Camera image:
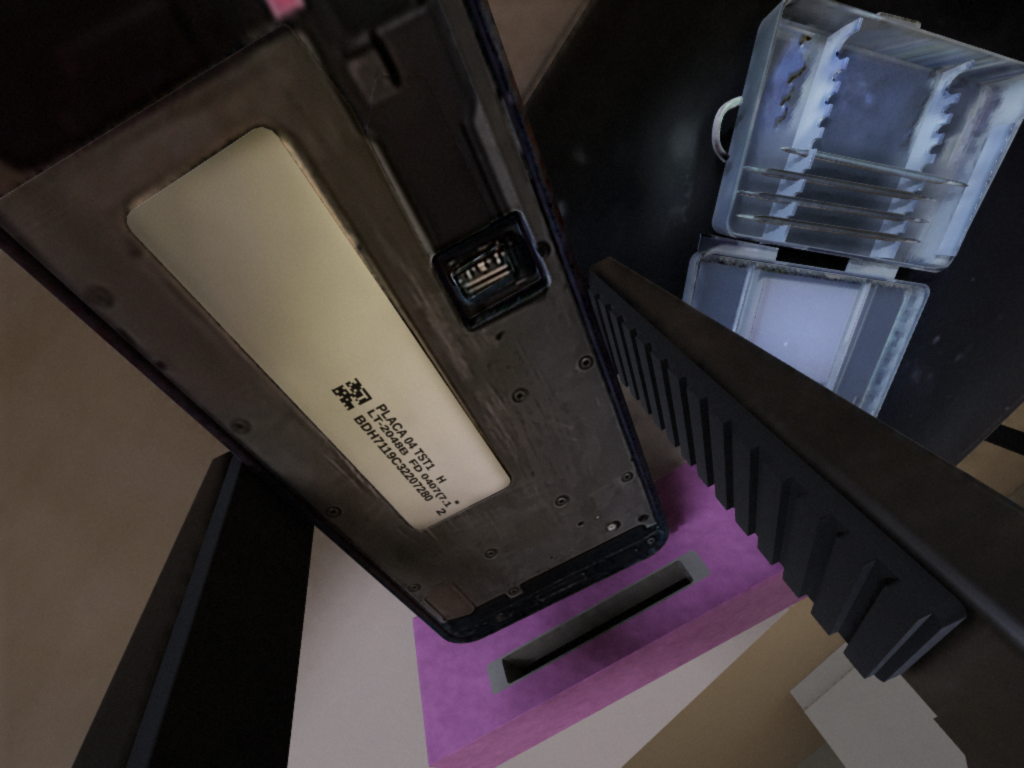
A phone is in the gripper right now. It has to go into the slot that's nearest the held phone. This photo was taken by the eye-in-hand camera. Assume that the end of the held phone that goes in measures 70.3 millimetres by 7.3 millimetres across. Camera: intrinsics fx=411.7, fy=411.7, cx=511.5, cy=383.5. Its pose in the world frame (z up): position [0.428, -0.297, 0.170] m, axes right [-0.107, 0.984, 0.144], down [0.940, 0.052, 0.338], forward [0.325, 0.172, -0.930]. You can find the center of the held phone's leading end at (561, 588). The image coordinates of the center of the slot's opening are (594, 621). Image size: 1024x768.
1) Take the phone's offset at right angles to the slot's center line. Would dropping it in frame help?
Yes

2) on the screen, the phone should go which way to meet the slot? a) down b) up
a

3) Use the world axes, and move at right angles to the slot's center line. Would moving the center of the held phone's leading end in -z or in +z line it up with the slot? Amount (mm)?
+z, 1.4 mm

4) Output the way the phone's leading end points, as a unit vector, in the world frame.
[0.84, 0.52, -0.18]

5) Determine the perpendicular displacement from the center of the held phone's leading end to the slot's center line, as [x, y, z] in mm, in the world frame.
[0.2, 0.6, 1.4]

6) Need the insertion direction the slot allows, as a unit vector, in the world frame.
[0.77, 0.55, -0.32]

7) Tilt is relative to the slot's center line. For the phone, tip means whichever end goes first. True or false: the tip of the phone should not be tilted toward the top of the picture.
False

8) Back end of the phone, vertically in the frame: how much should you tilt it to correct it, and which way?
9°, down

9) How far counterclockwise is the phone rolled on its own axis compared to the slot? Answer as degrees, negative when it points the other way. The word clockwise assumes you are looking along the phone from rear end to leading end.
-2

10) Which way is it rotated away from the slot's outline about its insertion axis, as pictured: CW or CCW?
CW

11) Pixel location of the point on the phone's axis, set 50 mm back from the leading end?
(489, 481)

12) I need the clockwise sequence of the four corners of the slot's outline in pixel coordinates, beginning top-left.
(501, 659), (679, 559), (694, 581), (507, 684)

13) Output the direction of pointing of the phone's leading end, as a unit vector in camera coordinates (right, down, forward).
[0.40, 0.75, 0.53]

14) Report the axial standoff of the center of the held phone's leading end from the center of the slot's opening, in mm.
30.2 mm

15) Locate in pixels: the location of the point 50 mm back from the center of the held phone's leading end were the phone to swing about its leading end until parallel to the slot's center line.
(483, 512)

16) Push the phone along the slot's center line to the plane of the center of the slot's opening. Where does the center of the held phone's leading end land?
(591, 617)
